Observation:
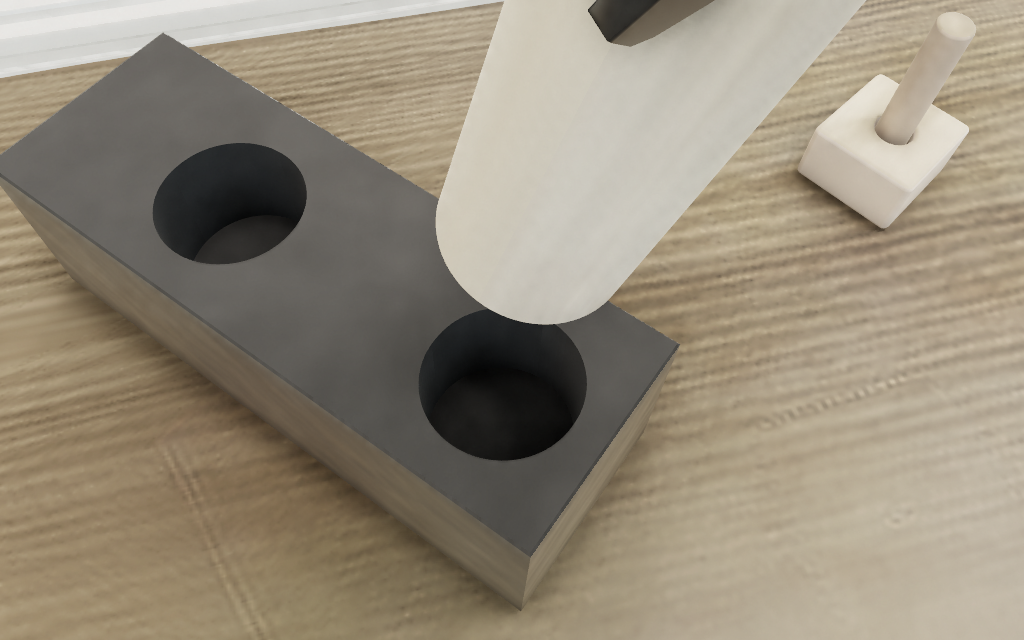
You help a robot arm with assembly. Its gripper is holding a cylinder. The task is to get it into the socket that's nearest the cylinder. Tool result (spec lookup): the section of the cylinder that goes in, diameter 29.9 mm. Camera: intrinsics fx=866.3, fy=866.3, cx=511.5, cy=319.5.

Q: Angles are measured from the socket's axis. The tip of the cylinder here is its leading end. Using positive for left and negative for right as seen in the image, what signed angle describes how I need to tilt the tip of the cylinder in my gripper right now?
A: -12°
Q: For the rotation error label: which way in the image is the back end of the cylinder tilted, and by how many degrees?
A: Right, 12°
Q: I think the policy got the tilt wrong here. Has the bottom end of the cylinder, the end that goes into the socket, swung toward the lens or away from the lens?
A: away
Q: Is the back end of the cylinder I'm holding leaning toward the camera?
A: Yes.
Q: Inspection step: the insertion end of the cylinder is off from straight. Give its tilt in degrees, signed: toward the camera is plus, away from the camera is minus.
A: -7°
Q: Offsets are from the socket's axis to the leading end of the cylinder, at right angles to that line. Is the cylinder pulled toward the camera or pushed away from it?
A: pushed
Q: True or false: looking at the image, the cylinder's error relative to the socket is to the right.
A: True
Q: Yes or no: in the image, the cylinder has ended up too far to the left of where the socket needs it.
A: No
